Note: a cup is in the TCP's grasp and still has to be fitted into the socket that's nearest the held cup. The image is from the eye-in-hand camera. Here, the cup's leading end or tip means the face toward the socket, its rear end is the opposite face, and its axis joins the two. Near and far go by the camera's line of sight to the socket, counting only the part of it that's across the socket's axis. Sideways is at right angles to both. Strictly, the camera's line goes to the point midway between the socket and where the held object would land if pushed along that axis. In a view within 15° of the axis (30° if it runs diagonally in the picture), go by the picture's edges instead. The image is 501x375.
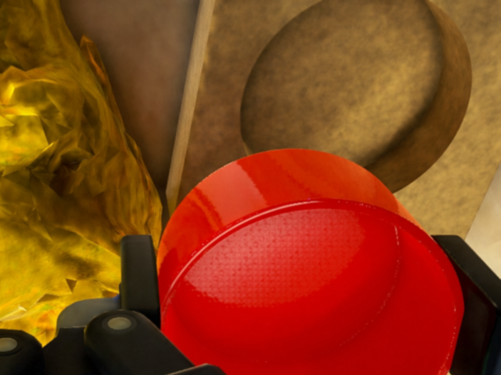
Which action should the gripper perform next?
Tilt the cup's rear end 7 degrees further from the camera, pivoting on its leading end. Move the cup 34.5 mm to the right and 6.5 mm nearer to the camera. Then guide it straight in.
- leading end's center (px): (280, 264)
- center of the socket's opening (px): (354, 107)
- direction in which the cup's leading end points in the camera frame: [0.01, -0.48, 0.88]
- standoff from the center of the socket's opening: 38.6 mm
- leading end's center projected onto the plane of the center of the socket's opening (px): (251, 188)
